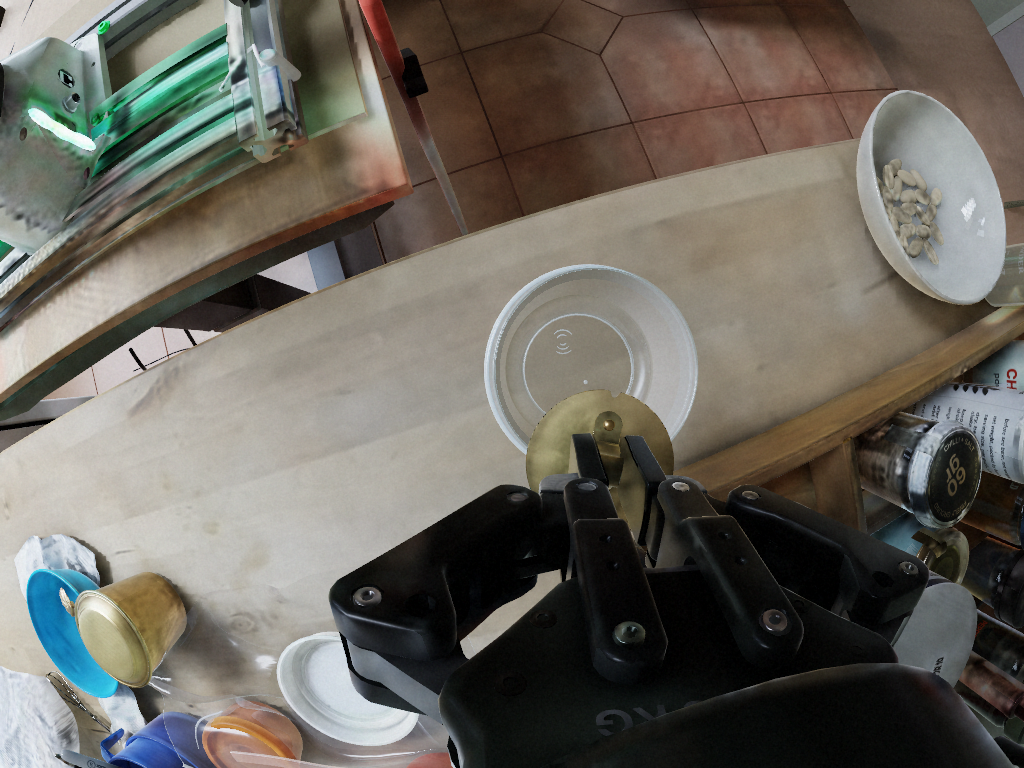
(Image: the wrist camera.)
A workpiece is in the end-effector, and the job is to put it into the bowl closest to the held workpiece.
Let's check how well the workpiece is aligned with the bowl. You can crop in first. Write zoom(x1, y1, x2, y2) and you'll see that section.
zoom(310, 138, 940, 768)
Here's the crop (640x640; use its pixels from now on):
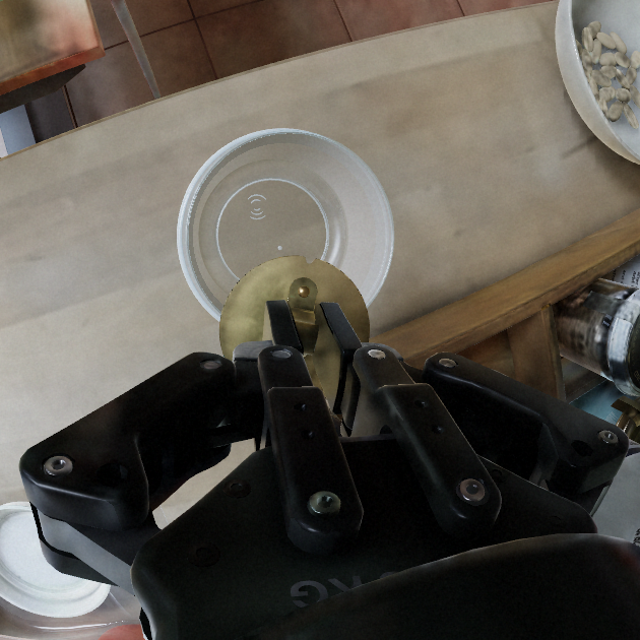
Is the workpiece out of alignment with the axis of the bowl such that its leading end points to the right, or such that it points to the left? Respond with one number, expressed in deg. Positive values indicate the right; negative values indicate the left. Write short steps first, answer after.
Leading end at (294, 330)
30 mm back along its center line: (300, 339)
If it were straight, that would be at (309, 348)
The difference has a component of 9.0 px to the left
At about 2.92 px/mm, that's 9.0 / 2.92 = 3.1 mm
Its rear end leans asin(3.1 / 30) = 6° that way, so its leading end points to the right
Answer: 6
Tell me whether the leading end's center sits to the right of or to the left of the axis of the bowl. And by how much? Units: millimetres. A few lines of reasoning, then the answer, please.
Leading end at (294, 330), bowl at (293, 236)
Gap along the axis ≈ 5.8 mm
Pushed straight in, it lands at (292, 328)
Its miss has a component of 0.7 px to the right
Scale that way ≈ 2.45 px/mm
Offset = 0.7 / 2.45 = 0.3 mm
Answer: 0.3 mm right
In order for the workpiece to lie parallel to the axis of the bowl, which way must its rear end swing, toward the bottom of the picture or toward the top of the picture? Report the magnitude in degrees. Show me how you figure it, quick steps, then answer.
Leading end at (294, 330)
30 mm back along its center line: (300, 339)
If it were straight, that would be at (309, 348)
The difference has a component of 8.8 px toward the top of the picture
At about 2.9 px/mm, that's 8.8 / 2.9 = 3.0 mm
Its rear end leans asin(3.0 / 30) = 6° that way, so its leading end points toward the bottom of the picture
Answer: 6° down
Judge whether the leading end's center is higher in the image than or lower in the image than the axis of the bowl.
Lower
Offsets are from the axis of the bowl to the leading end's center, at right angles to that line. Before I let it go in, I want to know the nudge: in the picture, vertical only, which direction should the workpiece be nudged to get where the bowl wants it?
Up
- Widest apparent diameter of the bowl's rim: 207 px
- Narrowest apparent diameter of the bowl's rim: 201 px
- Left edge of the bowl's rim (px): (187, 236)
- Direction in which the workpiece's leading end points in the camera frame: [0.11, 0.06, 0.99]
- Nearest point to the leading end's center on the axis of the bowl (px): (295, 237)
